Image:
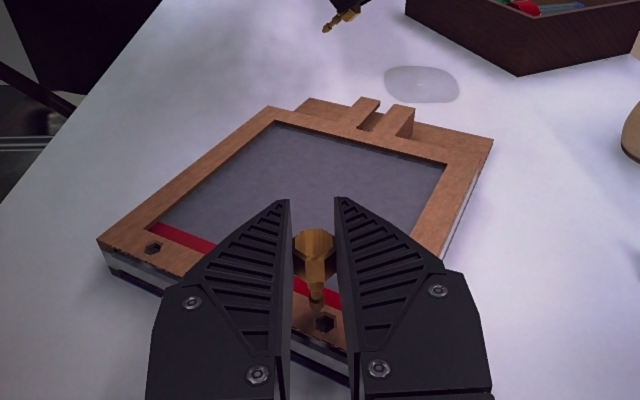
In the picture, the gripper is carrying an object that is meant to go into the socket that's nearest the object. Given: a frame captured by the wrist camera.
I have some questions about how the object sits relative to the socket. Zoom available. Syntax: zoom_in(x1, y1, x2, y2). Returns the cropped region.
zoom_in(260, 250, 360, 350)
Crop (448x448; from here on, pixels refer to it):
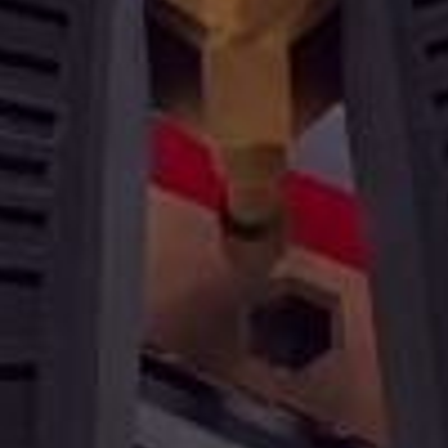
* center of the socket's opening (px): [290, 323]
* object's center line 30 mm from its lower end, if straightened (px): [248, 25]

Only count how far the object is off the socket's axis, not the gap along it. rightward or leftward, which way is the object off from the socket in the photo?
leftward

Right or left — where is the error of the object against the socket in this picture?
Left

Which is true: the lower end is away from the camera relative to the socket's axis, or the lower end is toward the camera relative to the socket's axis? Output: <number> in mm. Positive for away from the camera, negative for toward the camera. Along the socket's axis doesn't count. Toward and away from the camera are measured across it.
3.9

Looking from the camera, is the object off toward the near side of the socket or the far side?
Far side
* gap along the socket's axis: 2.2 mm
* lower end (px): [256, 270]
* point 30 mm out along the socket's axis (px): [286, 83]
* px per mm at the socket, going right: 11.8
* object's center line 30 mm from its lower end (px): [244, 24]
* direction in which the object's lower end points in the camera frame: [0.03, 0.78, 0.63]
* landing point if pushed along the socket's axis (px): [256, 286]
